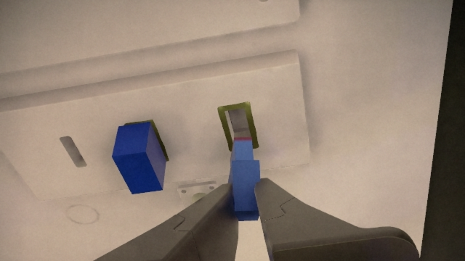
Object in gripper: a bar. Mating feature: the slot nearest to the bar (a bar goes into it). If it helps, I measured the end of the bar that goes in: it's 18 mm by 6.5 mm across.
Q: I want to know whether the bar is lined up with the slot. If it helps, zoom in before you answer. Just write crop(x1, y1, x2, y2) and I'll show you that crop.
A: crop(100, 71, 290, 261)
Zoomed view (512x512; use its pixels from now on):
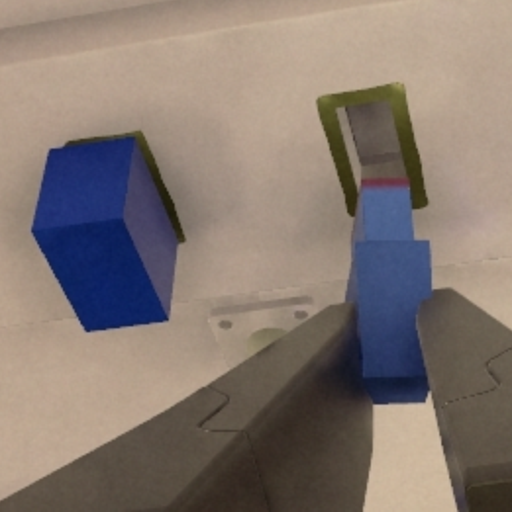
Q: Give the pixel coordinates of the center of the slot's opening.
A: [374, 155]
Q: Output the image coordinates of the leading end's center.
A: [378, 211]
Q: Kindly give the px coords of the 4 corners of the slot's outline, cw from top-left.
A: [333, 107], [389, 99], [413, 200], [361, 208]
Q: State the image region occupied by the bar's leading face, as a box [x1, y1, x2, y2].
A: [349, 177, 408, 241]
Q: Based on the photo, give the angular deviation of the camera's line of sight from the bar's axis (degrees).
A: 62°
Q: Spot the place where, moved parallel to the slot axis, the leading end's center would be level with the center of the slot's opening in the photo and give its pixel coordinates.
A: [377, 185]
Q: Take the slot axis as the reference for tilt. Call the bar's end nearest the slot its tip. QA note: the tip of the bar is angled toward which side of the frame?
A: Left
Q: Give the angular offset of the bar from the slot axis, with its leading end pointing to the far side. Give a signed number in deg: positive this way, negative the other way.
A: -16
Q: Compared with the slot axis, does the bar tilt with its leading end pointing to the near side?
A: yes
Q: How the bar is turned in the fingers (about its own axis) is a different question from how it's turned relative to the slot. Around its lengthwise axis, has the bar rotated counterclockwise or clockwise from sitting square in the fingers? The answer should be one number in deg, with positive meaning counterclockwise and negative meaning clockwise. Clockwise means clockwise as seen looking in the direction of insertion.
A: -16
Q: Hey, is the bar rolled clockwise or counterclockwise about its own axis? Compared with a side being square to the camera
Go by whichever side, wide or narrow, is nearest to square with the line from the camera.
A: clockwise
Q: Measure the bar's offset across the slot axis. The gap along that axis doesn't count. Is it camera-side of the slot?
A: No.
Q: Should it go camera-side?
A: Yes.
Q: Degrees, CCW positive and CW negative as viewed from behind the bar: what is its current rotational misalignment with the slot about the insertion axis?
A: -15°
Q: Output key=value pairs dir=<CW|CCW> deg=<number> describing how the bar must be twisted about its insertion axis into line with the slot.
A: dir=CCW deg=15
